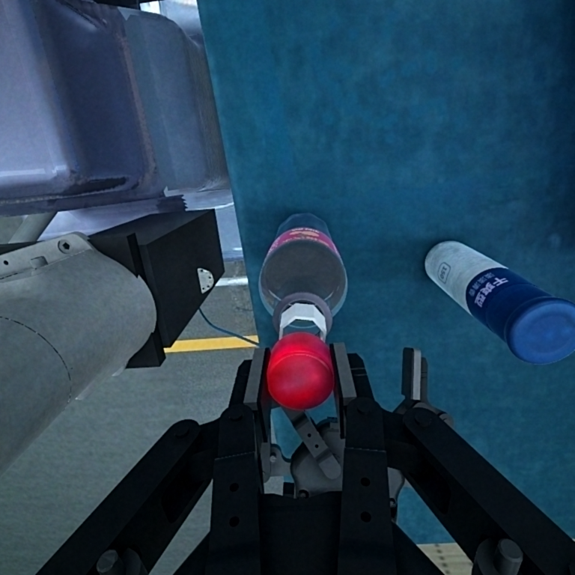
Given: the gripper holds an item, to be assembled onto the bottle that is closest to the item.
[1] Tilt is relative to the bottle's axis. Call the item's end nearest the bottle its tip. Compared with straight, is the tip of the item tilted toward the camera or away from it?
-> The tip is tilted 5° away from the camera.
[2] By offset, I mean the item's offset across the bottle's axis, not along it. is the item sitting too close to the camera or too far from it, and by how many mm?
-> too far from the camera, 8.9 mm
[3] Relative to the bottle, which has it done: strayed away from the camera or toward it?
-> away
